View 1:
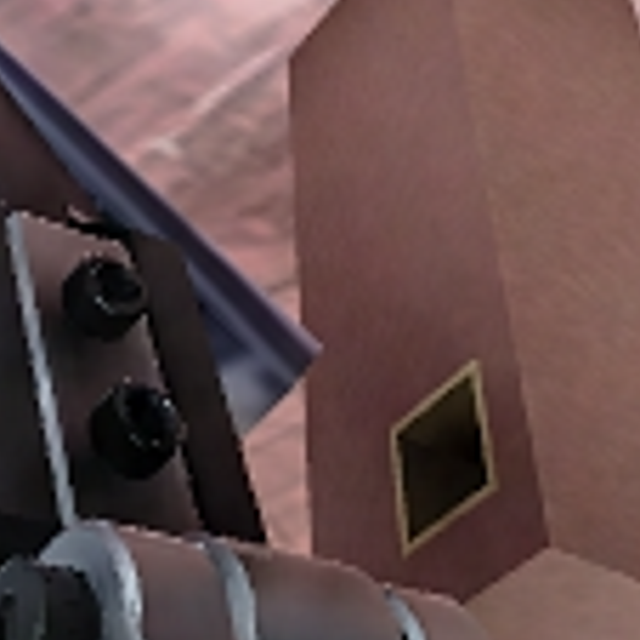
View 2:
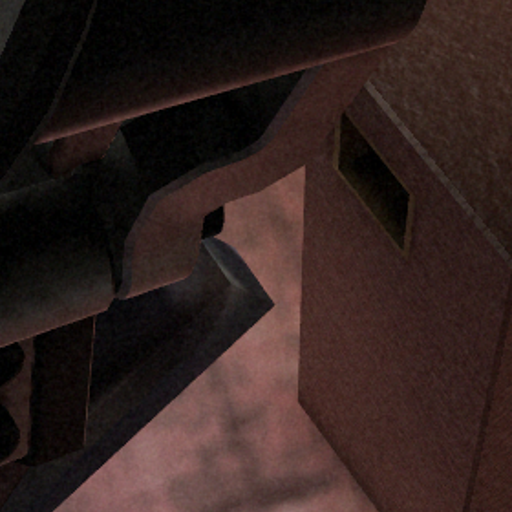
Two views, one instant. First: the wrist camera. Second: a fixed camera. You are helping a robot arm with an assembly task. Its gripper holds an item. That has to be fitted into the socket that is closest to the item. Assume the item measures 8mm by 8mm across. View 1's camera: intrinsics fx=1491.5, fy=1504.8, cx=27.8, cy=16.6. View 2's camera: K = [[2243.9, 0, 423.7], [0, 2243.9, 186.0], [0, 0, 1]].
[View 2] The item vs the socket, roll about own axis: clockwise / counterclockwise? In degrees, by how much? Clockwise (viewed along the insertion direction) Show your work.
Across its leading end, its midline runs from [213, 235] to [253, 294]
Matched to the socket, that would run from [209, 233] to [256, 295]
So it's rolled about 9° counterclockwise
Answer: counterclockwise, 9°
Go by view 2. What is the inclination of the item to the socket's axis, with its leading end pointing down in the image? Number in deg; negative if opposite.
-13
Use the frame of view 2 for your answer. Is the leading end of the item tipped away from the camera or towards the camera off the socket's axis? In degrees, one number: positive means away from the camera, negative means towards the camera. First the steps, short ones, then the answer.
If it were straight, the item would be seen about 76° from end-on
It's seen about 104° from end-on
Its back end leans 104 - 76 = 28° away from the camera, so its leading end points towards the camera
Answer: -28
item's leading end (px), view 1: [280, 396]
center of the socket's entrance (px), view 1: [439, 456]
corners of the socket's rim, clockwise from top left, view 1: [396, 432], [471, 370], [488, 483], [408, 543]
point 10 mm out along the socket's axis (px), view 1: [343, 418]
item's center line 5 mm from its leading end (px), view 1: [237, 354]
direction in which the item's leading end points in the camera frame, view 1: [0.72, 0.67, -0.21]
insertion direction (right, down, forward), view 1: [0.89, 0.39, 0.22]
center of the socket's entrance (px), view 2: [372, 181]
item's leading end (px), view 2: [233, 264]
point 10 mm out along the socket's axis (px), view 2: [286, 231]
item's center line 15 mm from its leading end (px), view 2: [121, 369]
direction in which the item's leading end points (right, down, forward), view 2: [0.72, -0.67, -0.16]
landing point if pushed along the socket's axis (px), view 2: [374, 182]
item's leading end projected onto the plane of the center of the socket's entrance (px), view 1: [438, 458]
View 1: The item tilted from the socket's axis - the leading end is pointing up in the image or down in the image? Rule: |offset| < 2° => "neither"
down
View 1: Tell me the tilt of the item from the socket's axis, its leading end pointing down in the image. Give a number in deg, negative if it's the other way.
23
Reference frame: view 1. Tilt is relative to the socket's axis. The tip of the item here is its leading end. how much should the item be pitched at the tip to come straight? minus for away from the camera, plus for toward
-22°
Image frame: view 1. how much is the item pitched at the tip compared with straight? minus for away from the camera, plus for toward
+22°
